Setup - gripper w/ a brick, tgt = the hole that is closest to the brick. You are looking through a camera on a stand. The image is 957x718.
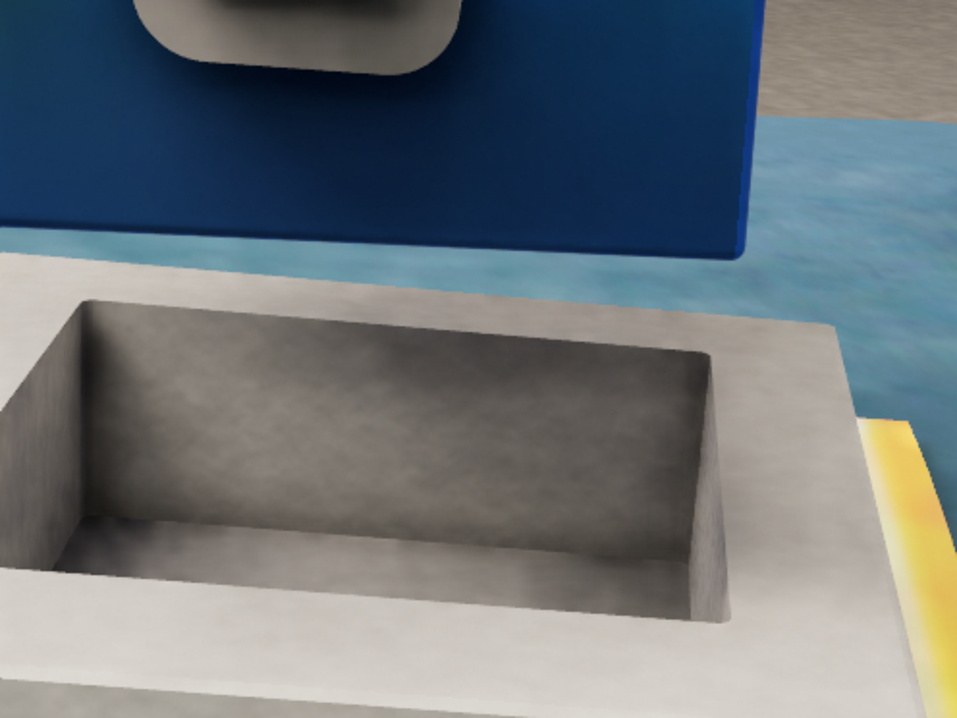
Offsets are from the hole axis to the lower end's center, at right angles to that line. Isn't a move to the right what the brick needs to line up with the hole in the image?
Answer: Yes
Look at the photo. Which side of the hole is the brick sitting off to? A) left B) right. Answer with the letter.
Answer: A
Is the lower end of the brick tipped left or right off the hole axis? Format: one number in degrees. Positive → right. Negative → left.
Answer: 2
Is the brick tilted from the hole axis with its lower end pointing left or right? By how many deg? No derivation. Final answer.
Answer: right, 2 degrees
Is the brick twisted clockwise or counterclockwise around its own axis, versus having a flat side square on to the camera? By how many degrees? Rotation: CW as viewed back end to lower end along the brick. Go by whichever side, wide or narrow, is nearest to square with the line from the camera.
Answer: clockwise, 4 degrees
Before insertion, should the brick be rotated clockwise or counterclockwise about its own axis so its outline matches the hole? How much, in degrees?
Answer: clockwise, 3 degrees
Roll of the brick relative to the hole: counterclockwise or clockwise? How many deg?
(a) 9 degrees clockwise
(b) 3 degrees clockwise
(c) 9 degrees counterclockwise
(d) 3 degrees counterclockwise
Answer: d
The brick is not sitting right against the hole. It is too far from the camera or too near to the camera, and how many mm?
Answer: Too near to the camera, by 2.5 mm.
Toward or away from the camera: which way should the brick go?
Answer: Away from the camera
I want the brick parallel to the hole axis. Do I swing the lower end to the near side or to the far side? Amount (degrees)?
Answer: near side, 1 degree
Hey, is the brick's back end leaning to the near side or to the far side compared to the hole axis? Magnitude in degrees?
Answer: near side, 1 degree
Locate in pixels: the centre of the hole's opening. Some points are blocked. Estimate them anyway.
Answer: [364, 440]
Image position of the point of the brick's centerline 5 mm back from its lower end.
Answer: [348, 77]
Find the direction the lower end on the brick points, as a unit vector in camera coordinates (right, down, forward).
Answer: [-0.08, 0.92, 0.38]
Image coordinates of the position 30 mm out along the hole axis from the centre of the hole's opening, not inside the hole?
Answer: [379, 121]
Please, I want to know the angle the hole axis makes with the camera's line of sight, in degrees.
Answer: 68 degrees
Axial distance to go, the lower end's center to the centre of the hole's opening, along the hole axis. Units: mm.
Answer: 29.2 mm
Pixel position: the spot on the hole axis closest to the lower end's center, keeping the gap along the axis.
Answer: [379, 129]
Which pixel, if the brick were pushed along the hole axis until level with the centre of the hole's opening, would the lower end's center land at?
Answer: [334, 449]
